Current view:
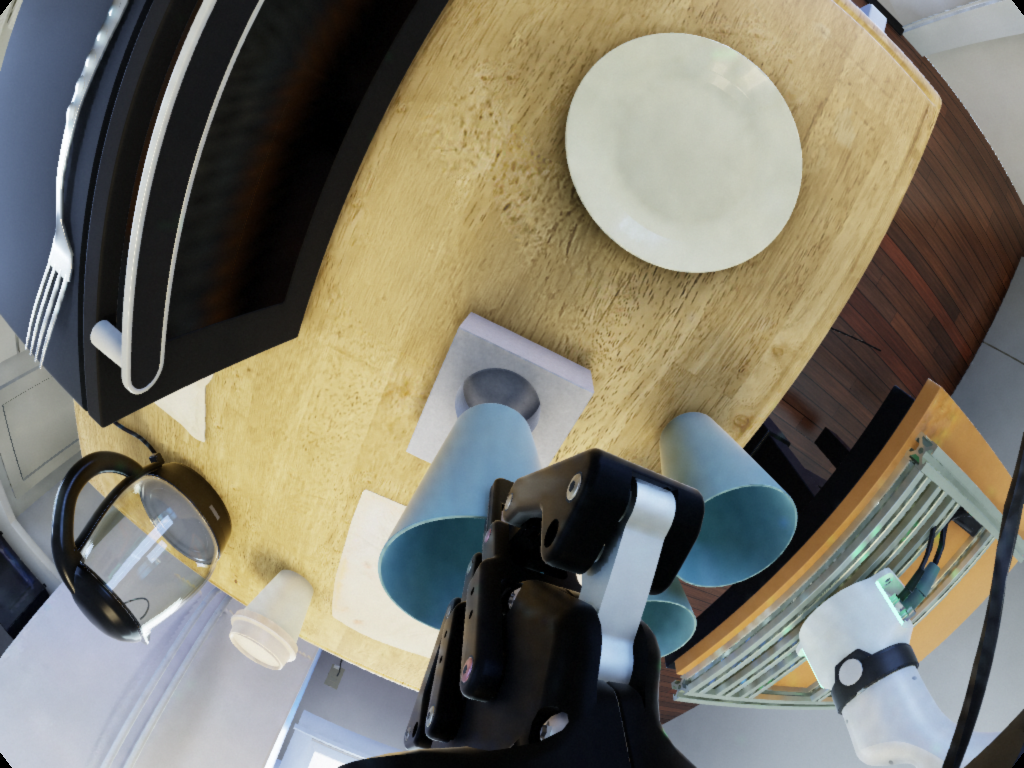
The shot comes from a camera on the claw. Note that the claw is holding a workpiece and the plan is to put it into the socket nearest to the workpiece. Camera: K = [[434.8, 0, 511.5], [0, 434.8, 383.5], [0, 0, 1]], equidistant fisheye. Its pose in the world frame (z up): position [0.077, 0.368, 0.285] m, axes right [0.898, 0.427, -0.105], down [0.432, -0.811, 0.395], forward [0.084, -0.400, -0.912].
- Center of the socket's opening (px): (497,408)
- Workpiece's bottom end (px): (492,436)
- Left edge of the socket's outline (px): (455,396)
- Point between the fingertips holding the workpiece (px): (515,496)
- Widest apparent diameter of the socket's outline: 86 px
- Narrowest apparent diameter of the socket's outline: 76 px
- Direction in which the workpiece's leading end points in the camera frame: [0.02, -0.42, 0.91]
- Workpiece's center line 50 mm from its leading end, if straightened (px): (479,480)
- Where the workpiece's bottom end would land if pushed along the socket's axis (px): (496,420)
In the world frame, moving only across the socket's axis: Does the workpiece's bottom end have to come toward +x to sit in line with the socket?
No
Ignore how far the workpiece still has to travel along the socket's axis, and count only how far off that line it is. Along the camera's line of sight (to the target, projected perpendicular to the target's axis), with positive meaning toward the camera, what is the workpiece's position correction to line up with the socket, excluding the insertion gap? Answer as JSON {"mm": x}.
{"mm": 9.8}
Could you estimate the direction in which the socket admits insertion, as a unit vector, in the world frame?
[0.00, 0.00, -1.00]
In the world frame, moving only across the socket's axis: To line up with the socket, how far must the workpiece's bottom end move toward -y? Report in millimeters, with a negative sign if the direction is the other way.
-9.3
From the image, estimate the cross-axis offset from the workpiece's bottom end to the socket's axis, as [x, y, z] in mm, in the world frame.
[-3.7, 9.3, 0.0]
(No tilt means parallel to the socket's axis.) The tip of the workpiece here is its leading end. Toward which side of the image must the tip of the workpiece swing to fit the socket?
Right
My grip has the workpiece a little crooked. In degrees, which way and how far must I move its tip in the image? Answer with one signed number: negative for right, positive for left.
-5°
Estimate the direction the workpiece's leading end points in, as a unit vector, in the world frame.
[-0.09, -0.01, -1.00]
